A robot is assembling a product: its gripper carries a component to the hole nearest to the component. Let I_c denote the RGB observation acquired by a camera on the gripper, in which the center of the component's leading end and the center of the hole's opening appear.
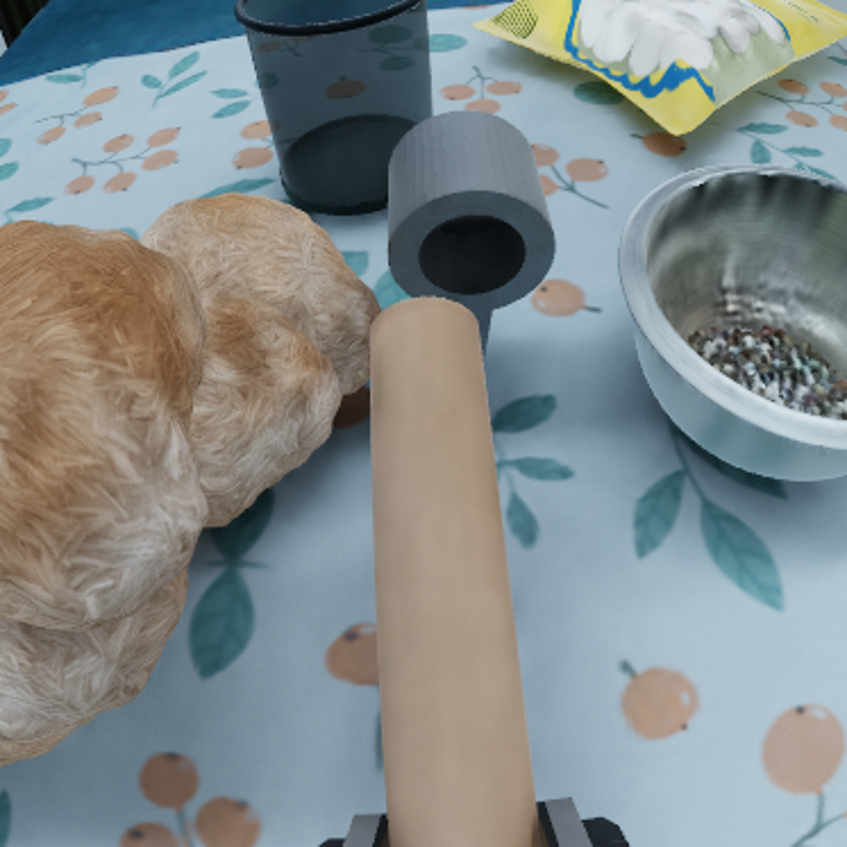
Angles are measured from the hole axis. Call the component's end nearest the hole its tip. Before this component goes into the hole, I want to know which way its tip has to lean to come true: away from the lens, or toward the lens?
Away from the lens
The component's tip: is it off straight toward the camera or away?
Toward, by 3°.
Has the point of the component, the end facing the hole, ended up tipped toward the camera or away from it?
Toward the camera
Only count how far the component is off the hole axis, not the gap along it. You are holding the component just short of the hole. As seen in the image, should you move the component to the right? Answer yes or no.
Yes
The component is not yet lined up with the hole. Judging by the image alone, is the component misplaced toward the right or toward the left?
Toward the left
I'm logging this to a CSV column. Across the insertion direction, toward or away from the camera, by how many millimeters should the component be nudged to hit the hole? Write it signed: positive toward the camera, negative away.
-7
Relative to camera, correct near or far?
Far
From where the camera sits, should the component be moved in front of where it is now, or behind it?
behind
